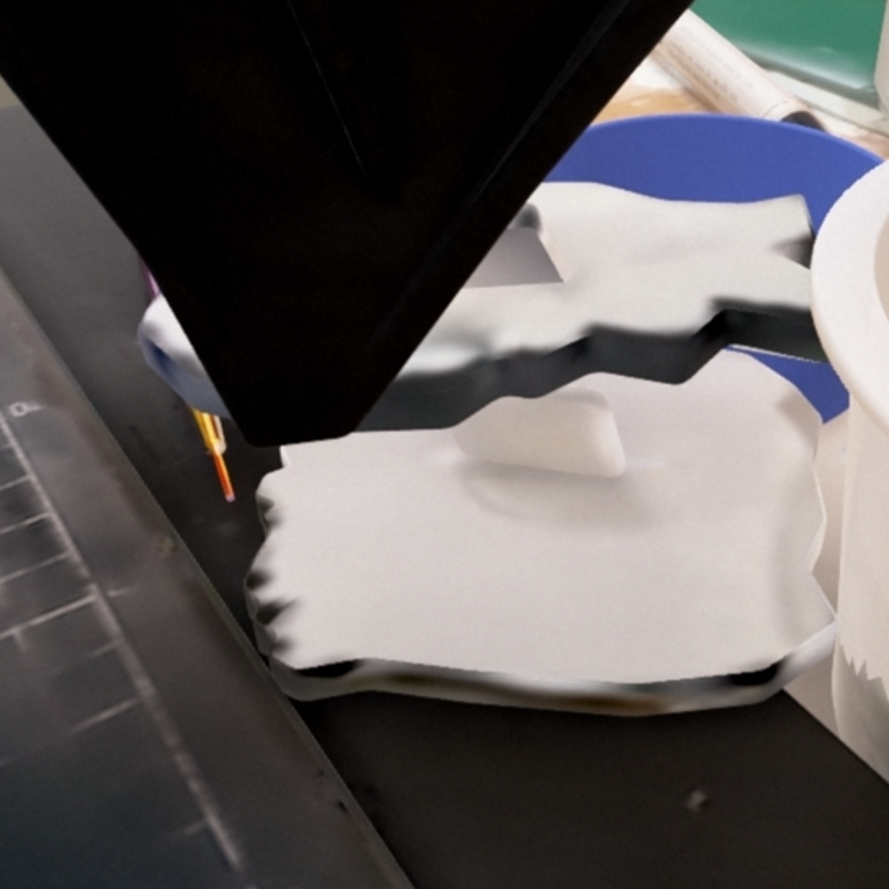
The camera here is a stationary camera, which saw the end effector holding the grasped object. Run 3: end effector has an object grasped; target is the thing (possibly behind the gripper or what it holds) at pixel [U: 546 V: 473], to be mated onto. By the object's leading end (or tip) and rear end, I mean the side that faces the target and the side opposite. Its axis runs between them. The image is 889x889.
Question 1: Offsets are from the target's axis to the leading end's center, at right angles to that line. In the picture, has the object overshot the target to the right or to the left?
It has overshot to the left.

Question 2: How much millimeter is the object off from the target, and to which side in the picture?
7.8 mm to the left

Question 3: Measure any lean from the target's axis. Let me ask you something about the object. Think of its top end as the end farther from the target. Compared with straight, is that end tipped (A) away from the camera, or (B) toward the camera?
B

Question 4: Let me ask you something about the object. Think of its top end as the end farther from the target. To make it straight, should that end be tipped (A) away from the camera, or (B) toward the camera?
A

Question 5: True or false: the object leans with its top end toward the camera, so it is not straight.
True

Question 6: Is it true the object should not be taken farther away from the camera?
No

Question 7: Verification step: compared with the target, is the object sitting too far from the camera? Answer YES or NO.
NO

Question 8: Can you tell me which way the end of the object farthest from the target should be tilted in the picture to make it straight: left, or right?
Right
